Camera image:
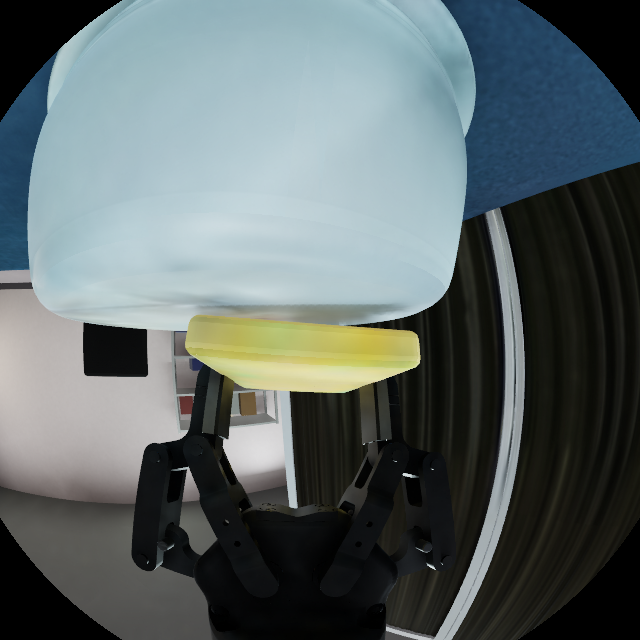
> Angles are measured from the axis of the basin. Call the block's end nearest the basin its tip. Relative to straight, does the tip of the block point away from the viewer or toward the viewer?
away
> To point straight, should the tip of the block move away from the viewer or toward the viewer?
toward
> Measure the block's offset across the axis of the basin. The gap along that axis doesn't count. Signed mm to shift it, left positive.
28.1 mm
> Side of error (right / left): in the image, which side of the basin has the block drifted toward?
Right
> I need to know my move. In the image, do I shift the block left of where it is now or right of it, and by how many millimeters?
Left of it, 28.1 mm
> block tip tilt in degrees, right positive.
6
